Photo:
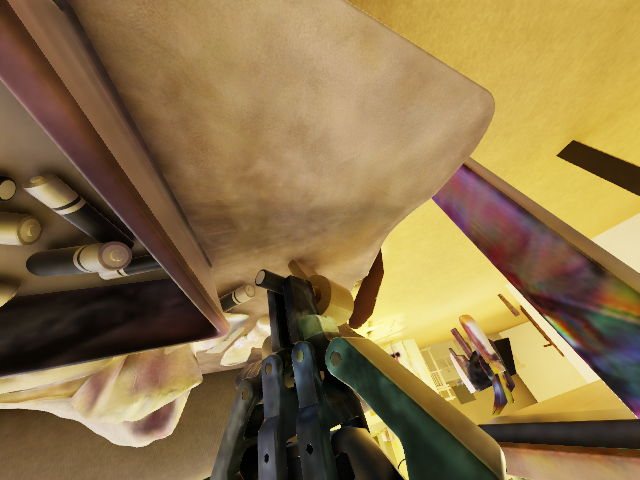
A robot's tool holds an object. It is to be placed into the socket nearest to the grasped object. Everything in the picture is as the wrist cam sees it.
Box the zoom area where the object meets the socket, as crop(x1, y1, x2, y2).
crop(260, 230, 360, 330)
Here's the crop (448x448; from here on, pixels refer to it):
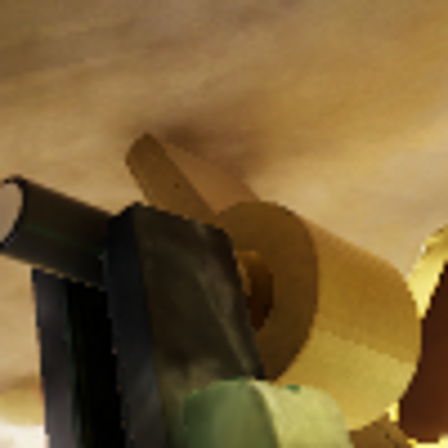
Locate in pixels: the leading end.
(230, 295)
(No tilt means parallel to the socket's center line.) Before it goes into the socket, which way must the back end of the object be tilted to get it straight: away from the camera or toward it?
The back end must be tilted 3° toward the camera.
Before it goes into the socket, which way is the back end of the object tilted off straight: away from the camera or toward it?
The back end is tilted 3° away from the camera.
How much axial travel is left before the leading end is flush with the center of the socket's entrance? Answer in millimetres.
1.4 mm
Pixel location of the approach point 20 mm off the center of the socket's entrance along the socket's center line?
(153, 264)
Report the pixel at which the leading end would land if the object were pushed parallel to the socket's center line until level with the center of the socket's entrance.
(235, 297)
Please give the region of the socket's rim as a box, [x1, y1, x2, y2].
[202, 251, 273, 342]
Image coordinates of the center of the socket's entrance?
(237, 296)
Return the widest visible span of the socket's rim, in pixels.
93
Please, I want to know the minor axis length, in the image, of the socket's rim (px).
69
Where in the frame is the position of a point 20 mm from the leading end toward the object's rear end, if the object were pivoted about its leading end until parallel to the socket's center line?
(144, 263)
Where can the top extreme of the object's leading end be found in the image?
(241, 264)
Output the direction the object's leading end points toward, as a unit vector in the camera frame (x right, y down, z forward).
[0.63, 0.42, 0.66]
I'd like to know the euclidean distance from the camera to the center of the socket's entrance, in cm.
15.0 cm
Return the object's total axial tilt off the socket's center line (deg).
3
